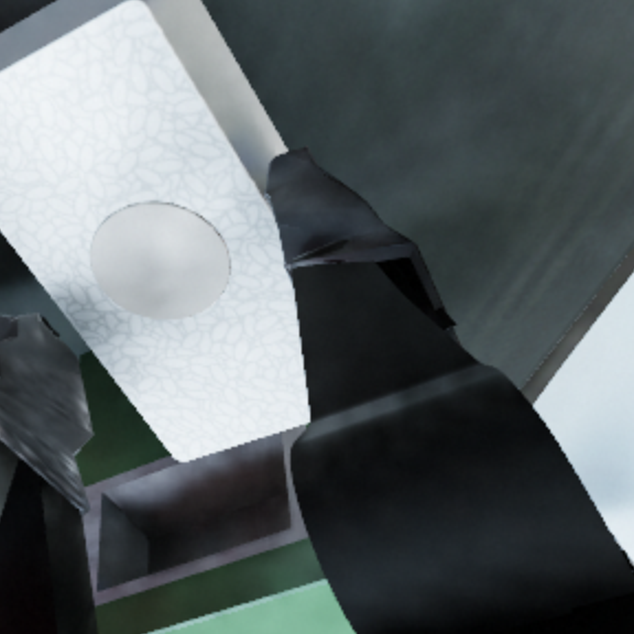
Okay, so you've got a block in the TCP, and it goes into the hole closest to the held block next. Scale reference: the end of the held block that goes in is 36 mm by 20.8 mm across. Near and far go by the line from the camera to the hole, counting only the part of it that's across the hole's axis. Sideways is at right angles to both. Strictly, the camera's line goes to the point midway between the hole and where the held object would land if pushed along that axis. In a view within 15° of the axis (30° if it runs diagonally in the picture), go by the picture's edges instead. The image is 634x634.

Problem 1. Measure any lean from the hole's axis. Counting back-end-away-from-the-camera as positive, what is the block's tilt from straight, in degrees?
8 degrees

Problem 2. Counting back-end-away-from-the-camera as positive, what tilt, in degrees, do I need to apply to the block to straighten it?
-8 degrees

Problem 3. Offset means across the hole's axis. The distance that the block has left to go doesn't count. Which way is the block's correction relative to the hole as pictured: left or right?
Left

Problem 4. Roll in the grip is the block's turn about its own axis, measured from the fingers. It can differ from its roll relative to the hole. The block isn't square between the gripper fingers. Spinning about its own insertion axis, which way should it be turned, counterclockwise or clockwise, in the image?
counterclockwise

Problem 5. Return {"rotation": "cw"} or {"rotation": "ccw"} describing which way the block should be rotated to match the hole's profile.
{"rotation": "ccw"}
